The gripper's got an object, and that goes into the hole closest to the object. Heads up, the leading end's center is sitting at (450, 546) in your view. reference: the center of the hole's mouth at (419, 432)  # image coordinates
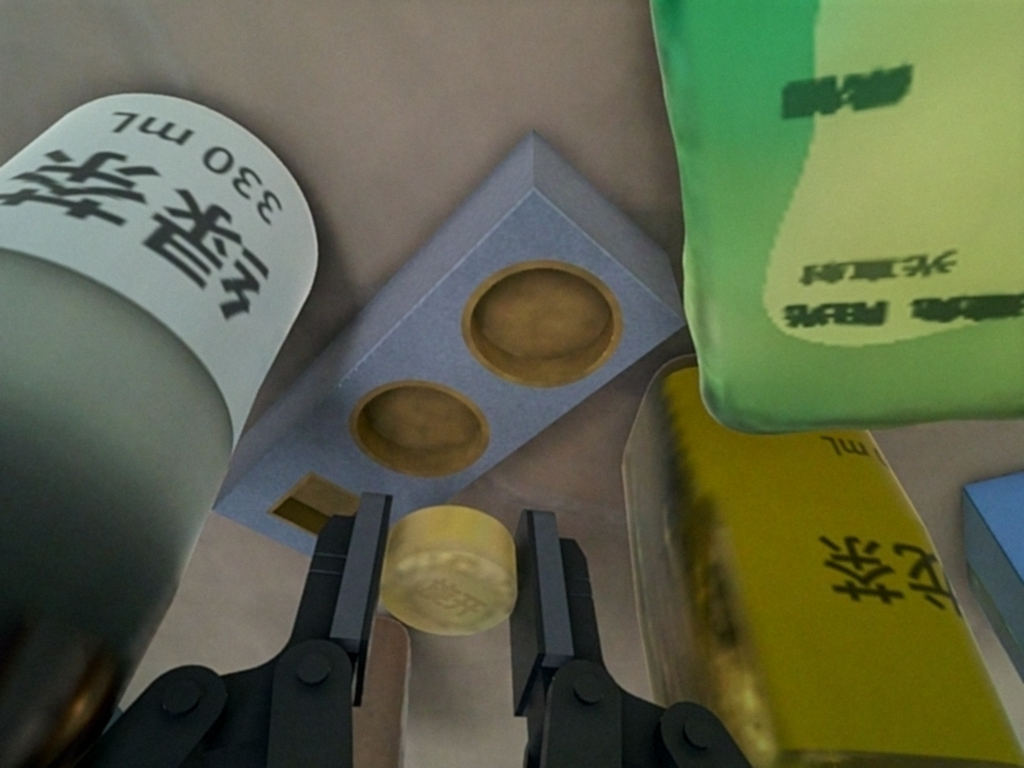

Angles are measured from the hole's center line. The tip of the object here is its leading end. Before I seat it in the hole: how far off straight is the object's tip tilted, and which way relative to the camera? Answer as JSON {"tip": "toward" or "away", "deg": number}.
{"tip": "away", "deg": 4}
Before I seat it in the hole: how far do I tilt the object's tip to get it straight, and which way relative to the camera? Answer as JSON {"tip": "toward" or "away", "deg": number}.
{"tip": "toward", "deg": 4}
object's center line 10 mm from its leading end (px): (447, 582)
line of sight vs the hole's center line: 46°
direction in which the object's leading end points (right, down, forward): [-0.01, -0.60, 0.80]
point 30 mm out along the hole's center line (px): (404, 522)
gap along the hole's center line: 35 mm
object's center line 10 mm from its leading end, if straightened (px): (446, 584)
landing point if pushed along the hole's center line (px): (461, 436)
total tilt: 4°
